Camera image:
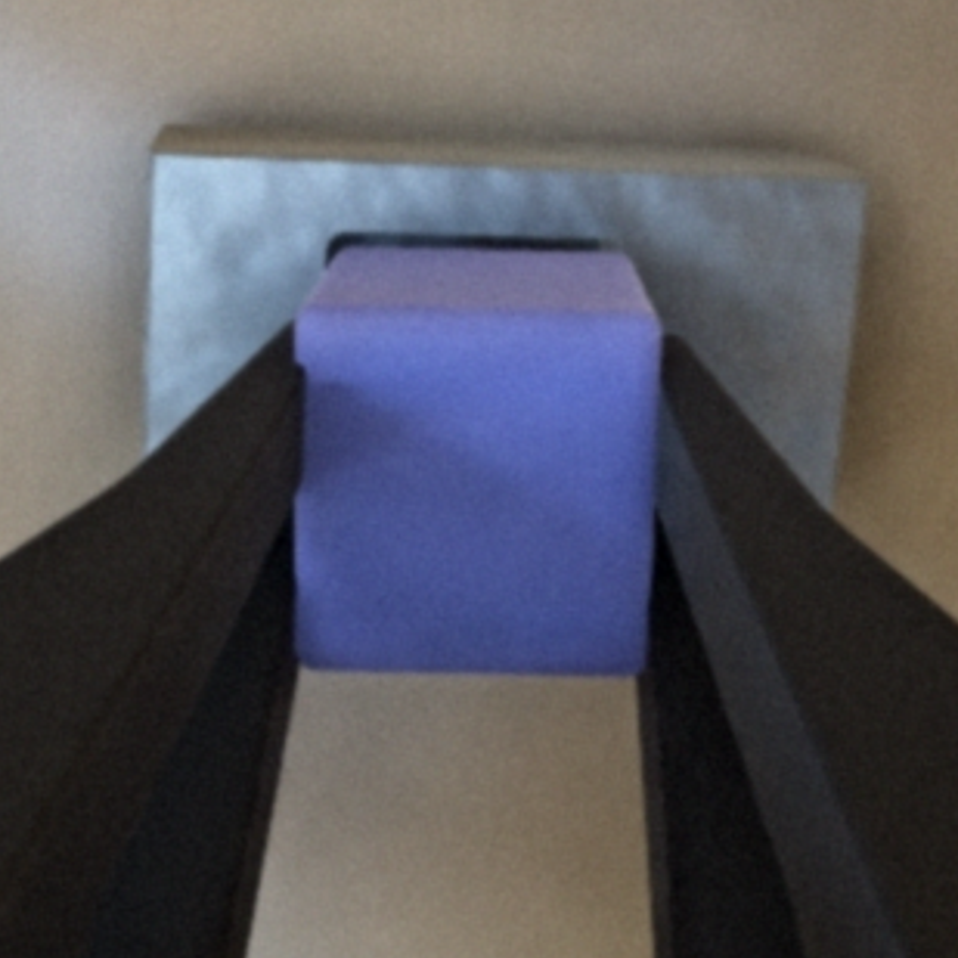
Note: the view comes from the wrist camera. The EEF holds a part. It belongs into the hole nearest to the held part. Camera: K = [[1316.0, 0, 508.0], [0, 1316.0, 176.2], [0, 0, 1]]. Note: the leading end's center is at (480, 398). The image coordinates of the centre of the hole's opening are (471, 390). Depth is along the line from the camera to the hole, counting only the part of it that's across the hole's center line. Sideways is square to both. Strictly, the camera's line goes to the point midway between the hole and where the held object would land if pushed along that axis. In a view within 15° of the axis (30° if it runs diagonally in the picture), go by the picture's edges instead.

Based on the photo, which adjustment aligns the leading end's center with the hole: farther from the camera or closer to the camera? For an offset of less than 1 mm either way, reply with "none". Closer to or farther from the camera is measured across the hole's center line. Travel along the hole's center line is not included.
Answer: none
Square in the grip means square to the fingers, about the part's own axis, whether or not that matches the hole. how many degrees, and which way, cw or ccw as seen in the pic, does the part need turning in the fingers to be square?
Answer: 1.9° cw
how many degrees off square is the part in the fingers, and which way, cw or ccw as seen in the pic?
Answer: 1.9° ccw
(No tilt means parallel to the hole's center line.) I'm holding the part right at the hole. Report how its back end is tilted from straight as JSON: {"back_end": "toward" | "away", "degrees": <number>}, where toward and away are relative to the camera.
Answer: {"back_end": "toward", "degrees": 5.4}
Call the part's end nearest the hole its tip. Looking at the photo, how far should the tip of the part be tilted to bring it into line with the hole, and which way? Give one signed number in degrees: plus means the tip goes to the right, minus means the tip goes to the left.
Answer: -8.3°
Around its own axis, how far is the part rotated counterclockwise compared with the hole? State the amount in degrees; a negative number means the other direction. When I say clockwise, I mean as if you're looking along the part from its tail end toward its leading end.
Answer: 2.3
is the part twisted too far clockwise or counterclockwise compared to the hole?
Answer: counterclockwise
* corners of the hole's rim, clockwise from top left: (327, 231), (628, 239), (604, 538), (313, 541)
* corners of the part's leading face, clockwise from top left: (336, 243), (631, 250), (620, 548), (334, 541)
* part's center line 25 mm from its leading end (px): (474, 495)
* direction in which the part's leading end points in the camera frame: [0.00, -0.14, 0.99]
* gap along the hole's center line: 3.2 mm
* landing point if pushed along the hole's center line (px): (476, 387)
